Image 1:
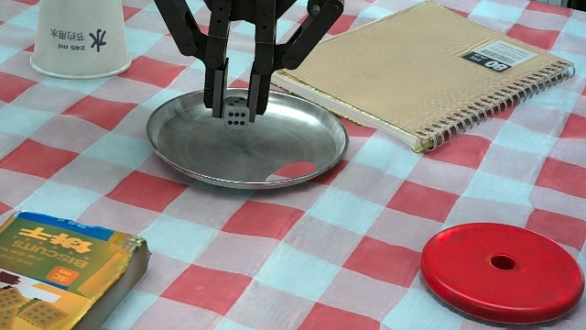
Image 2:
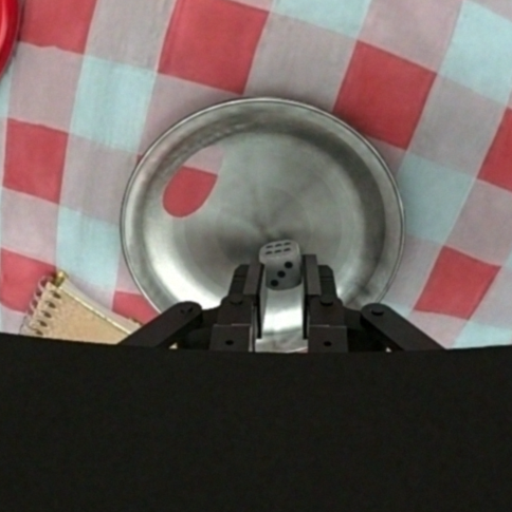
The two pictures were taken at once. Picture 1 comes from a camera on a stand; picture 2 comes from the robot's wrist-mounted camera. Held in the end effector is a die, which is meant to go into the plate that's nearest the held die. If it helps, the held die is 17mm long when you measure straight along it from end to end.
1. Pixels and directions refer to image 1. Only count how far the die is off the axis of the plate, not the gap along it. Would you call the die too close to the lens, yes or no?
No

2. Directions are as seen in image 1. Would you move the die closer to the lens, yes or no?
Yes

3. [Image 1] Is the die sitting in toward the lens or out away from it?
out

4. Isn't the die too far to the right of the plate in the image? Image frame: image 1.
No

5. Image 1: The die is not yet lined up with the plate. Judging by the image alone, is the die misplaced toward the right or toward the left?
Toward the left
